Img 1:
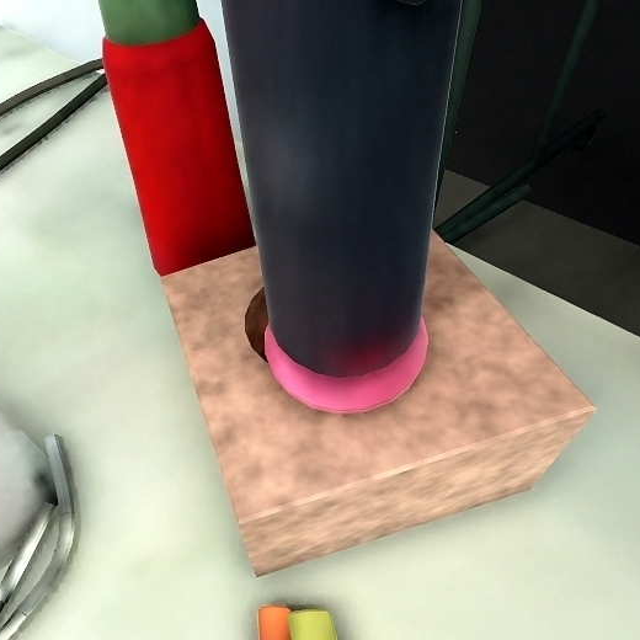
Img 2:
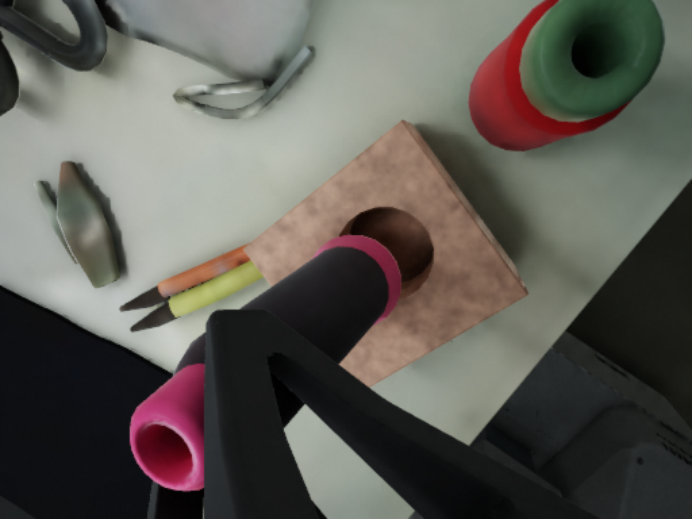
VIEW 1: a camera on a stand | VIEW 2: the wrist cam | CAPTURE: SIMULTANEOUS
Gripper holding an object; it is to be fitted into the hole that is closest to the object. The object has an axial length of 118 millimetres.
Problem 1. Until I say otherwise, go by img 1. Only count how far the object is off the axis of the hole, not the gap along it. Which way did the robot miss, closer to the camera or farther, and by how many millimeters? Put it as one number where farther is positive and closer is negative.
-13.3 mm
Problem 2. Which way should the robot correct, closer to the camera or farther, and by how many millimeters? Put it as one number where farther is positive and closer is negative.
+13.3 mm
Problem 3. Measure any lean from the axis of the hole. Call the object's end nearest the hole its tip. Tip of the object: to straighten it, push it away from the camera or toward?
Toward
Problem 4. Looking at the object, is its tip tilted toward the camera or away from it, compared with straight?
away
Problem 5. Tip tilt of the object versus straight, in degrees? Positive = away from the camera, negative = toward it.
+6°
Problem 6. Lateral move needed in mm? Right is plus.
-7.3 mm
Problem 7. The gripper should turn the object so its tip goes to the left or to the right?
So the tip goes to the left.
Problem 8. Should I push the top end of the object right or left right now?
Right
